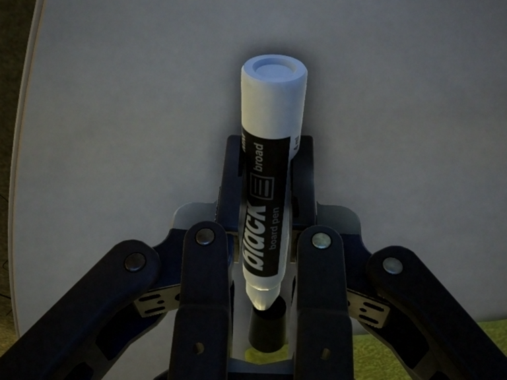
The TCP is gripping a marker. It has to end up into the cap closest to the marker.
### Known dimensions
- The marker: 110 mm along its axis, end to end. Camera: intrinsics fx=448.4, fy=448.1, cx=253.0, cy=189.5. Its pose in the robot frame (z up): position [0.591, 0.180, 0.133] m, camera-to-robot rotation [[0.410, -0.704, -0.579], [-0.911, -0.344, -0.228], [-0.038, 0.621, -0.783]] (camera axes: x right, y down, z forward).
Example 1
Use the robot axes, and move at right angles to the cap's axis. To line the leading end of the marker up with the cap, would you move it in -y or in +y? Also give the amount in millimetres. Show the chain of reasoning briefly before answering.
Move right ≈ 3.4 mm, along [0.38, -0.92, 0.05]
Move away from the camera ≈ 0.5 mm, along [0.02, -0.04, -1.00]
y: 3.4 × -0.92 + 0.5 × -0.04 = -3.1 mm
Answer: 3.1 mm -y

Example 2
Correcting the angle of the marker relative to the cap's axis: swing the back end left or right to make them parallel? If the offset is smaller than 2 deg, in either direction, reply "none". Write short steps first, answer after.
Leading end at [262, 302]
50 mm back along its center line: [266, 221]
If it were straight, that would be at [268, 217]
The difference has a component of 1.3 px left
At about 2.73 px/mm, that's 1.3 / 2.73 = 0.5 mm
Its back end leans asin(0.5 / 50) = 1° that way, so its leading end points right
Answer: none

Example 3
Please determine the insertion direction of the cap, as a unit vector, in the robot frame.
[-0.92, -0.38, 0.00]

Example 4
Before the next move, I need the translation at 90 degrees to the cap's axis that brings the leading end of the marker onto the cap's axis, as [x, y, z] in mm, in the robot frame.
[1.3, -3.1, -0.4]

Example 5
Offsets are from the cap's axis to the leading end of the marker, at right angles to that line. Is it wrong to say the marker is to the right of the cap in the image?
Yes

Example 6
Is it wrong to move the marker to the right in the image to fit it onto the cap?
No

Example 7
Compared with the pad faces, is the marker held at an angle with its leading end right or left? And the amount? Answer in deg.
0 deg

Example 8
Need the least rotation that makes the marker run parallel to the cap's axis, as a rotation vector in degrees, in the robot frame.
[-1, 2, -1]

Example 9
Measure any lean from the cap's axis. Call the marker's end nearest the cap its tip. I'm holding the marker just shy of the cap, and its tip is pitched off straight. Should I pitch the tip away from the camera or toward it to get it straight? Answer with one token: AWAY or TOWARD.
TOWARD

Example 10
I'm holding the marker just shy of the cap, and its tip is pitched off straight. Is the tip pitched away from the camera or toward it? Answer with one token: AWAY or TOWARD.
AWAY

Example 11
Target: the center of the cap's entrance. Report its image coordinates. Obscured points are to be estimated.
[269, 306]

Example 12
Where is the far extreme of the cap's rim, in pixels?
[270, 293]

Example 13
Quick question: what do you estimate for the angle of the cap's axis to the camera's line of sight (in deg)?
37

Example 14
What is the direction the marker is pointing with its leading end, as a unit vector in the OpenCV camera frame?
[-0.02, 0.76, 0.65]

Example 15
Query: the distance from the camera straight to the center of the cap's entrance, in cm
20.5 cm

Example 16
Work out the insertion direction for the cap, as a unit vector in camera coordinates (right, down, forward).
[-0.03, 0.78, 0.62]

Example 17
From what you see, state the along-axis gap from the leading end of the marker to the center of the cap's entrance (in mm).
2.8

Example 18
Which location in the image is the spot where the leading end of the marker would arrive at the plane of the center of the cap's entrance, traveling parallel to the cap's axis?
[261, 306]

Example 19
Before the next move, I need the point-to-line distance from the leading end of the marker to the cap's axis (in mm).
3.4
